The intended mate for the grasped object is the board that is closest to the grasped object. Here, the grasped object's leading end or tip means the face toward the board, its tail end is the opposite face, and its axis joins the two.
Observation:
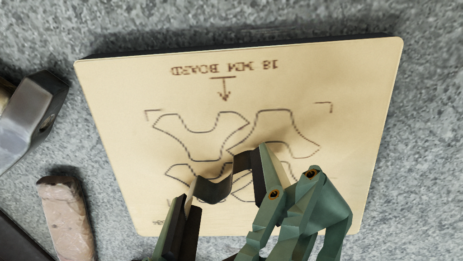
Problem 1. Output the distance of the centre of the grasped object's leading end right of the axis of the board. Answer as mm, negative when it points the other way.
-12.7
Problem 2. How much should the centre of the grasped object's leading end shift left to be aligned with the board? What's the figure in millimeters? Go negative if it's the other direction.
-12.7
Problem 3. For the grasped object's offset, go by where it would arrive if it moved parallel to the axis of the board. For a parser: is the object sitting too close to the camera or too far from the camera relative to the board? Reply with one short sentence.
It is too far from the camera.
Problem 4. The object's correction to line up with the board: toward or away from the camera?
Toward
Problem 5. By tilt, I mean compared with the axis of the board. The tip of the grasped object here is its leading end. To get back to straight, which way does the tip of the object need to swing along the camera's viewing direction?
Toward the camera
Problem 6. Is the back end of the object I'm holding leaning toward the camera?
Yes.
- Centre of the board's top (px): (238, 161)
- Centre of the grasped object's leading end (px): (220, 171)
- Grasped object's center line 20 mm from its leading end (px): (218, 188)
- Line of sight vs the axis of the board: 36°
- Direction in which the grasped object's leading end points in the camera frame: [0.05, -0.43, 0.90]
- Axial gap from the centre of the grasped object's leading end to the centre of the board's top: 3.8 mm
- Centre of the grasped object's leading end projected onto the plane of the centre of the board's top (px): (221, 168)
